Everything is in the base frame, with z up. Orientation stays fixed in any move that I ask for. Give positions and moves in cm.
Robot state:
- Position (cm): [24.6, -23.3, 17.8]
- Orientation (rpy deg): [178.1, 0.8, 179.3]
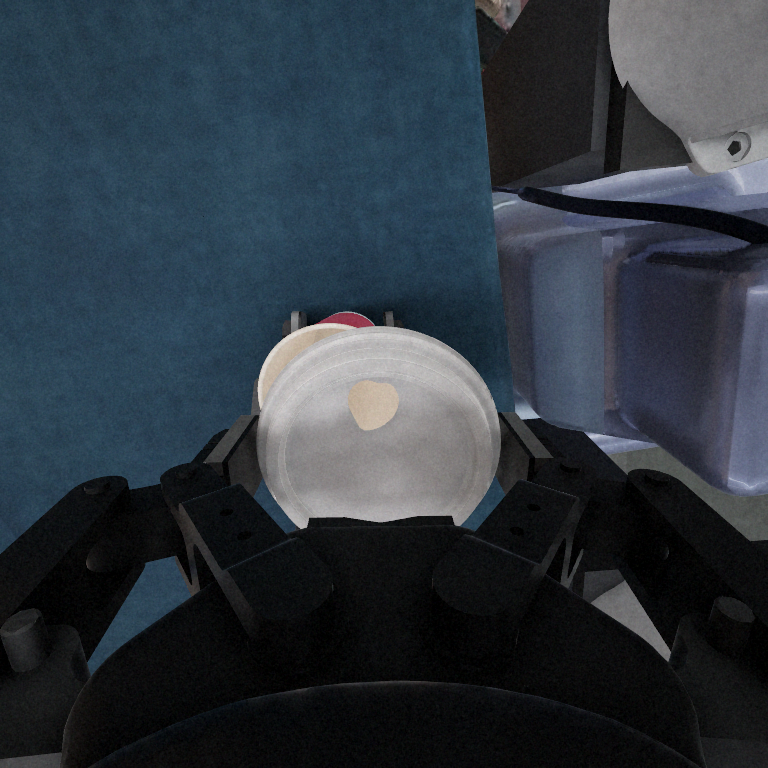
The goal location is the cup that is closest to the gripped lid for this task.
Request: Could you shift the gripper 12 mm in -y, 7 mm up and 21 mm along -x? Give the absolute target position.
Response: [22.5, -24.5, 18.5]
